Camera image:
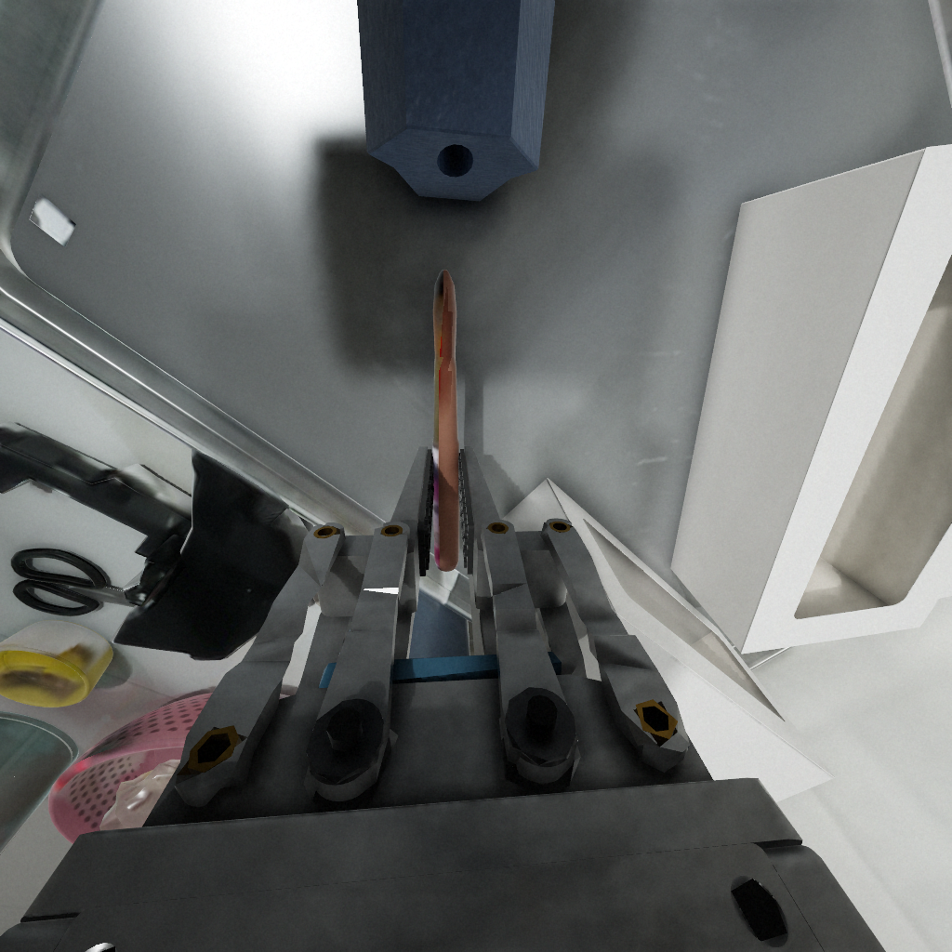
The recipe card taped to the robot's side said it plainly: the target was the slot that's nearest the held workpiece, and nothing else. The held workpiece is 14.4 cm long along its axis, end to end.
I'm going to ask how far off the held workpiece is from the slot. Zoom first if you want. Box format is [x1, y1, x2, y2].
[150, 80, 650, 580]
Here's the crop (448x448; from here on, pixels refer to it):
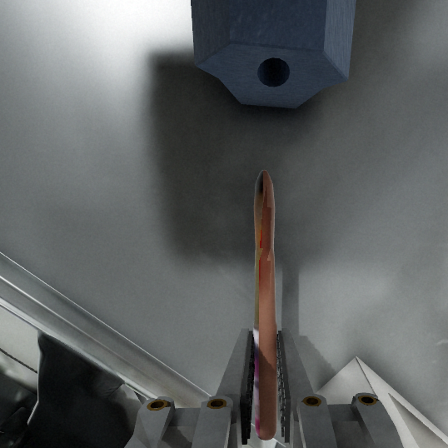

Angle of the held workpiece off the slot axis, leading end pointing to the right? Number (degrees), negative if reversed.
-1

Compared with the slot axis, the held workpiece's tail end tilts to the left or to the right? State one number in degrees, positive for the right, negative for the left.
1

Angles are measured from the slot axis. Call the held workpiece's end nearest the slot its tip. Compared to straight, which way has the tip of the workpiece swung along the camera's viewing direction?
Away from the camera

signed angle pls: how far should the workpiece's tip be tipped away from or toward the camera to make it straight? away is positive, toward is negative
-4°

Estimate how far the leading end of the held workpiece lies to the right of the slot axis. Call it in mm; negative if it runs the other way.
-3.5

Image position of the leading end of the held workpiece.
[263, 172]

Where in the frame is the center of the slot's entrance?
[273, 74]

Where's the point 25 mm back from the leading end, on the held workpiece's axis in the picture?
[264, 231]

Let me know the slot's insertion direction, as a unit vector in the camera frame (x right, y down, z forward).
[0.05, -0.89, -0.45]

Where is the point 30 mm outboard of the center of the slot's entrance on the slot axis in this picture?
[272, 161]

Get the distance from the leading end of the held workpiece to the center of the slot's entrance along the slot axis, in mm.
34.1

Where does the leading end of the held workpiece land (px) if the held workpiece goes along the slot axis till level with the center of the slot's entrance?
[264, 75]
